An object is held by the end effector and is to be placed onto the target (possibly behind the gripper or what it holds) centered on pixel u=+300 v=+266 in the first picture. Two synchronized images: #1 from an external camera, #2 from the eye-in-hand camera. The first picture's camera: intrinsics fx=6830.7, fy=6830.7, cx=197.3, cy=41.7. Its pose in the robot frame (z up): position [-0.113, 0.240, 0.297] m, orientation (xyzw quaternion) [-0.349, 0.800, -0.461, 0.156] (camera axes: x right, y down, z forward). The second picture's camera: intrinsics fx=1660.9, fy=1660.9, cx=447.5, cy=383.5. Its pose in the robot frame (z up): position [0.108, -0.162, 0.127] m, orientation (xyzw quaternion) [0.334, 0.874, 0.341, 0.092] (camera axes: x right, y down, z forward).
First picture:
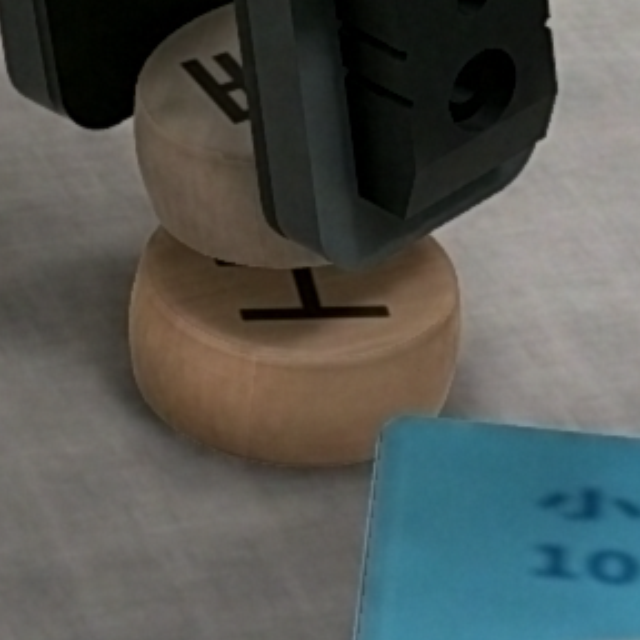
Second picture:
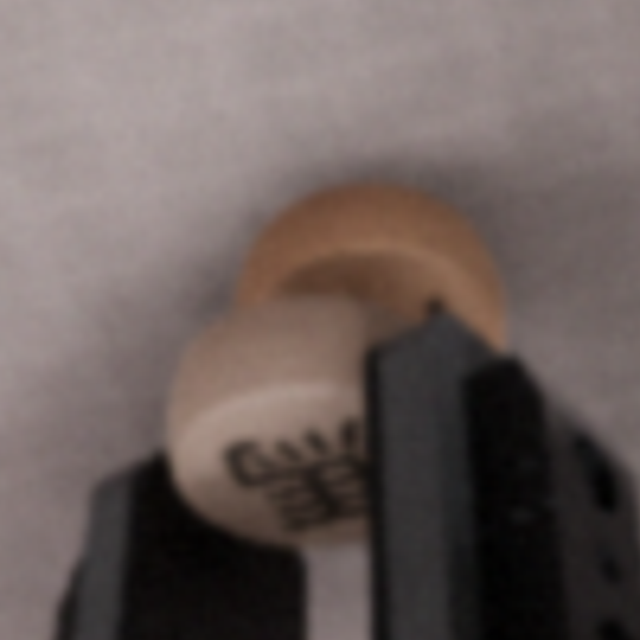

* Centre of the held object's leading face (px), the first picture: (308, 184)
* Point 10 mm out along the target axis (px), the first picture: (311, 156)
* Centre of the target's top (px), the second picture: (371, 353)
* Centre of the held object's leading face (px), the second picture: (315, 379)
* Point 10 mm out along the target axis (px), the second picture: (375, 427)
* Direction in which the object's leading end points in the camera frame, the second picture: [-0.05, -0.79, 0.61]
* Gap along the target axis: 4.2 mm
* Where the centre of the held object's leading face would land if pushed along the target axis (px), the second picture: (315, 349)
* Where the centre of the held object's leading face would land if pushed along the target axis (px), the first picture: (304, 229)

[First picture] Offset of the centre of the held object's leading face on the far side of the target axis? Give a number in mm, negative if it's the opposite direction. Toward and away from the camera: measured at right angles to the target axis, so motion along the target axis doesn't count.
5.1

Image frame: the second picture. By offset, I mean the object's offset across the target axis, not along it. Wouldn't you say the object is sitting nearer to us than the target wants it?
Yes
